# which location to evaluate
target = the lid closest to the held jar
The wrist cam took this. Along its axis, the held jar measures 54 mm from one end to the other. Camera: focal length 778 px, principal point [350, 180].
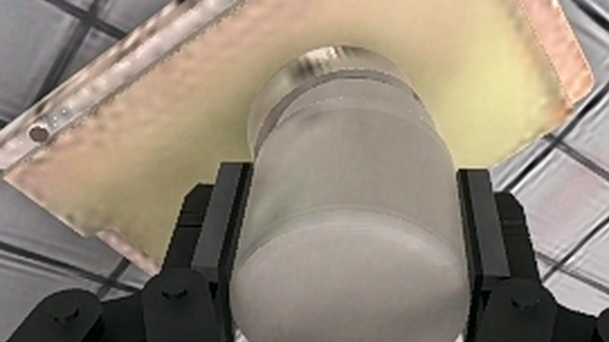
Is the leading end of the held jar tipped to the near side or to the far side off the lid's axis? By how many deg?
6° to the far side
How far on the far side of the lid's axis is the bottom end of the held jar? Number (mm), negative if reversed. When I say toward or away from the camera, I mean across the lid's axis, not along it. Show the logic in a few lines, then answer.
Leading end at [356, 151], lid at [343, 148]
Gap along the axis ≈ 7.5 mm
Pushed straight in, it lands at [348, 134]
Its miss has a component of 10.7 px to the near side
Scale that way ≈ 3.08 px/mm
Offset = 10.7 / 3.08 = 3.5 mm
So: -3.5
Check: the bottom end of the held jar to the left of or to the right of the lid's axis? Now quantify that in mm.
2.6 mm right
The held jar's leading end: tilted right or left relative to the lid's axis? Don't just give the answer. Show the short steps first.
Leading end at [356, 151]
50 mm back along its center line: [349, 298]
If it were straight, that would be at [420, 294]
The difference has a component of 66.1 px left
At about 5.02 px/mm, that's 66.1 / 5.02 = 13.2 mm
Its rear end leans asin(13.2 / 50) = 15° that way, so its leading end points right
So: Right
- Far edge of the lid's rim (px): [368, 204]
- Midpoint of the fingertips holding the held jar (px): [353, 207]
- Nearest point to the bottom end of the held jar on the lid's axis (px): [351, 165]
